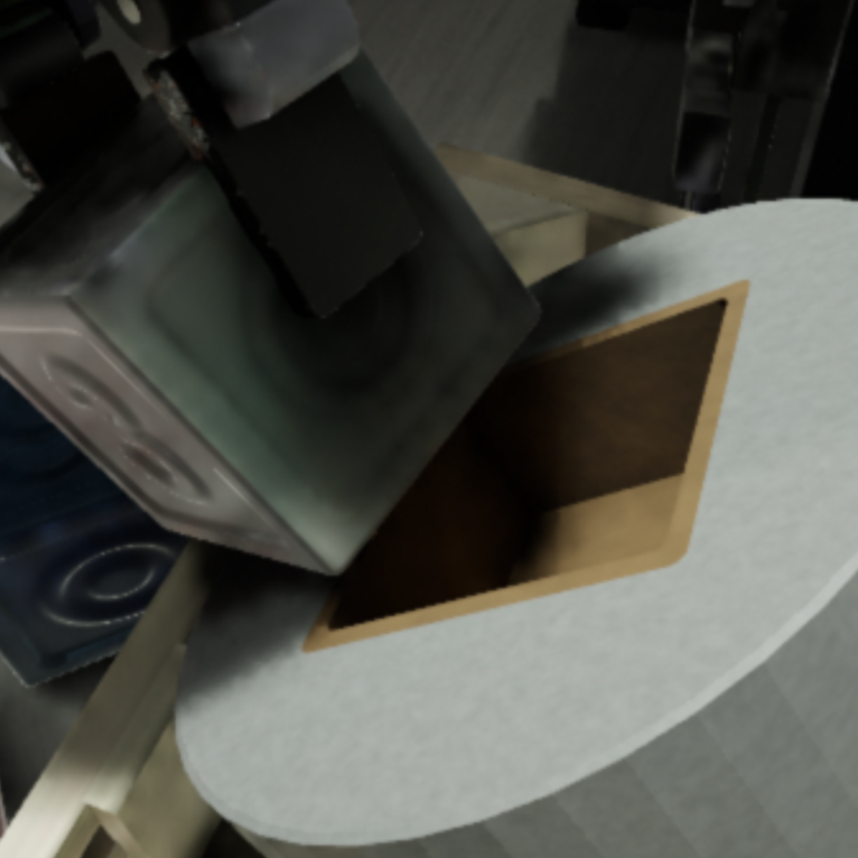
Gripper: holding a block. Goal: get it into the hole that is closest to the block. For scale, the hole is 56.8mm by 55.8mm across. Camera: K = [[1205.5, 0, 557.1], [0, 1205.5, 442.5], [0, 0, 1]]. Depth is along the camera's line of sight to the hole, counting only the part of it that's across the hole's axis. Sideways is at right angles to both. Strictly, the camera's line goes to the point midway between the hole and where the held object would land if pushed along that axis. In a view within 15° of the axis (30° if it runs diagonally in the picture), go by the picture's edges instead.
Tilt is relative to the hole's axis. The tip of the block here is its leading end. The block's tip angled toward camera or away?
away
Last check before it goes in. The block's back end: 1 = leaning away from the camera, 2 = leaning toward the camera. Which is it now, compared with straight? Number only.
2
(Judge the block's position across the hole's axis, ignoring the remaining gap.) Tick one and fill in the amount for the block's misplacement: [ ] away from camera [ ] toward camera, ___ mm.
Away from camera, 27.5 mm
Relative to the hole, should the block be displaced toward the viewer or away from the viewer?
Toward the viewer
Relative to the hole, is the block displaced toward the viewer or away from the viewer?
Away from the viewer
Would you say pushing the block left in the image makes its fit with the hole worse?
Yes
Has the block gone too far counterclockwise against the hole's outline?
No
